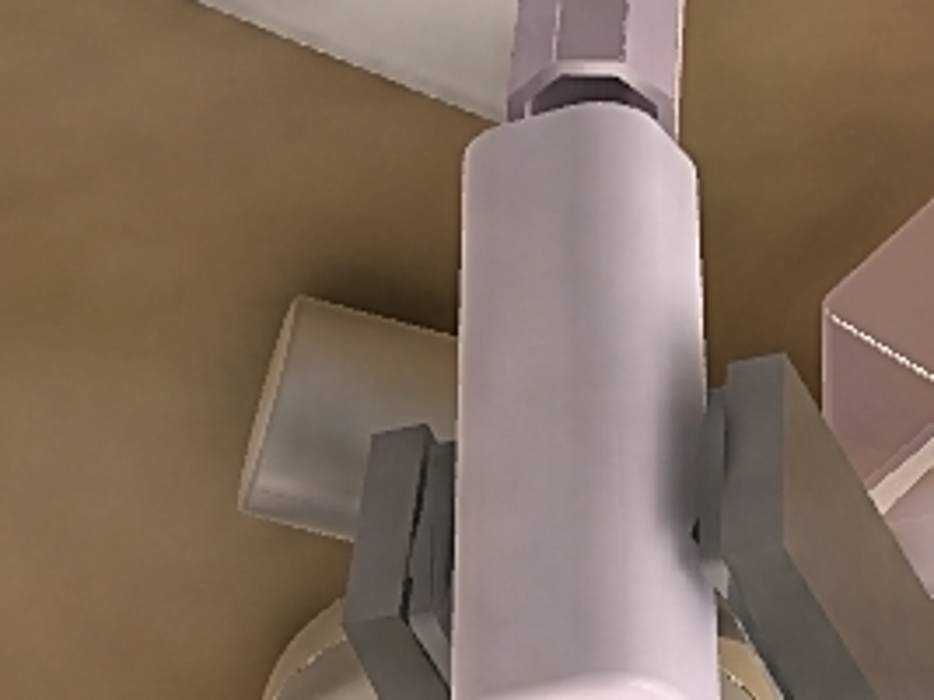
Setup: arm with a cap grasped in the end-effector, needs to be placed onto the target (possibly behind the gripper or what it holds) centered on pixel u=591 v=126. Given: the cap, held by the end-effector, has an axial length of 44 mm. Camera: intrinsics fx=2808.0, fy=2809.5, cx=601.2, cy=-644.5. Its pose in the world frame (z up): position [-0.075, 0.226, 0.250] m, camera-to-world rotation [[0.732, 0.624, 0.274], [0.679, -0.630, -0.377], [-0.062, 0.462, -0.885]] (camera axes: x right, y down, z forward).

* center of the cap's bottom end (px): (580, 162)
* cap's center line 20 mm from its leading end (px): (583, 407)
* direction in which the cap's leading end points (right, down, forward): [-0.02, -0.68, 0.73]
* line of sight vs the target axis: 43°
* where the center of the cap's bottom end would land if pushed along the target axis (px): (584, 125)
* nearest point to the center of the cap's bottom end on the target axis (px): (588, 163)
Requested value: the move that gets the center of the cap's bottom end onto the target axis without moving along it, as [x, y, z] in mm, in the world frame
[0.5, 0.4, 0.0]
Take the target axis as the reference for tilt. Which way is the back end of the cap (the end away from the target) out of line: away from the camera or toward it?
Away from the camera
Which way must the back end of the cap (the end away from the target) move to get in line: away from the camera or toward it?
Toward it
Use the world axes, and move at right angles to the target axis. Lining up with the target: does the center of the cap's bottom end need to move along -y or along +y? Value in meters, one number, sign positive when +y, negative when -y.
0.0004
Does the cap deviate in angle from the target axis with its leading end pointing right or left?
left
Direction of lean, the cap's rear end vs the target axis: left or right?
right
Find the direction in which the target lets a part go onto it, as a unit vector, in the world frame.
[0.00, 0.00, -1.00]
